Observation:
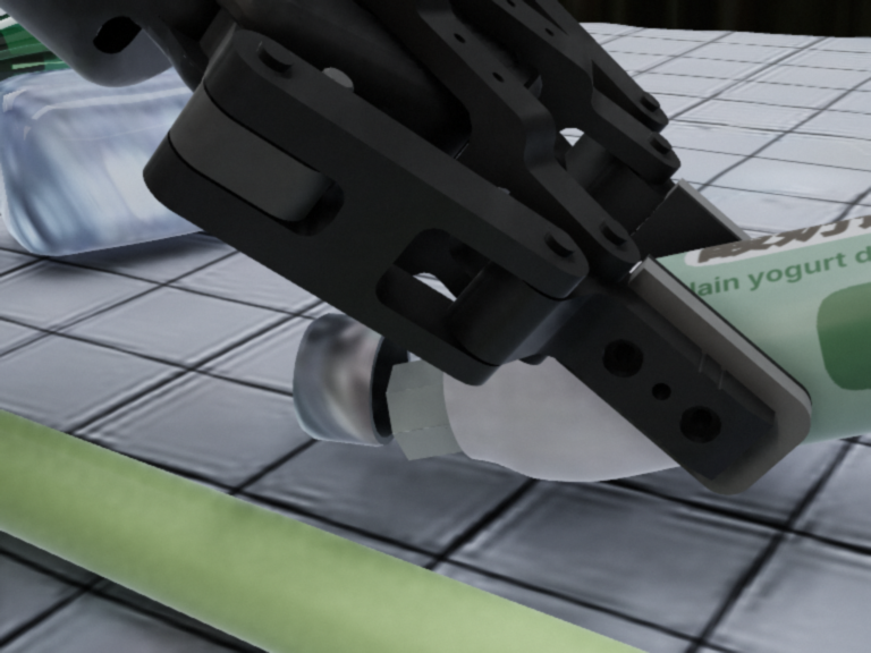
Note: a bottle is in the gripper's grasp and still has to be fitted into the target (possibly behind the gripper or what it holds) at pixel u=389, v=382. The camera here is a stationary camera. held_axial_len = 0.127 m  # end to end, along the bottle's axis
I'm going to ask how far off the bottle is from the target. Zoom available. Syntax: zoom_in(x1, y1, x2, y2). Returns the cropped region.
zoom_in(320, 230, 590, 500)
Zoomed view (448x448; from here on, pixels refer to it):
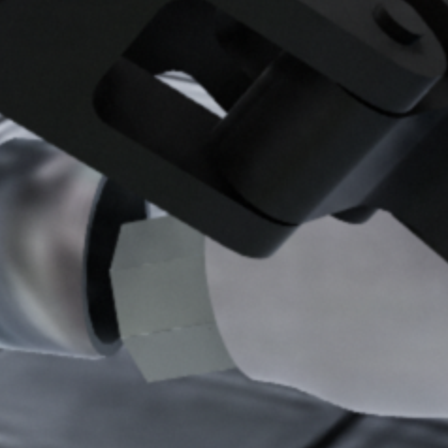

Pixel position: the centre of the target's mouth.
(116, 253)

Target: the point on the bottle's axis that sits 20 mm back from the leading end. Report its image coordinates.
(305, 273)

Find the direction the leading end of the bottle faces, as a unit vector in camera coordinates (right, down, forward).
[-0.91, 0.19, 0.36]

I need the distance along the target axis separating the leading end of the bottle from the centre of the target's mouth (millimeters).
3.8

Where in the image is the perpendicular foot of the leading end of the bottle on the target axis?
(146, 256)

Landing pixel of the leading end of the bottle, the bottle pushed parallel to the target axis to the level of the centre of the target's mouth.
(116, 298)

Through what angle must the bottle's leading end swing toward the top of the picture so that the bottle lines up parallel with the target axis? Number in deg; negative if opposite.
+15

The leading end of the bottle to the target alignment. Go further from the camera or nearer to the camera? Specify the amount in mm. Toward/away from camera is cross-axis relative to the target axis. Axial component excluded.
2.0 mm nearer

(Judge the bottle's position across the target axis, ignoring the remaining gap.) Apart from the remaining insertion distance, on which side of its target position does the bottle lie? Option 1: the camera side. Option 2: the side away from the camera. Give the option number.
2

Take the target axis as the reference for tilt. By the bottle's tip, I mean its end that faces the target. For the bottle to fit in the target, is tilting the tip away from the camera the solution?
No

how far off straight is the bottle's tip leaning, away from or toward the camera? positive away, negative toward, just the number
+7°
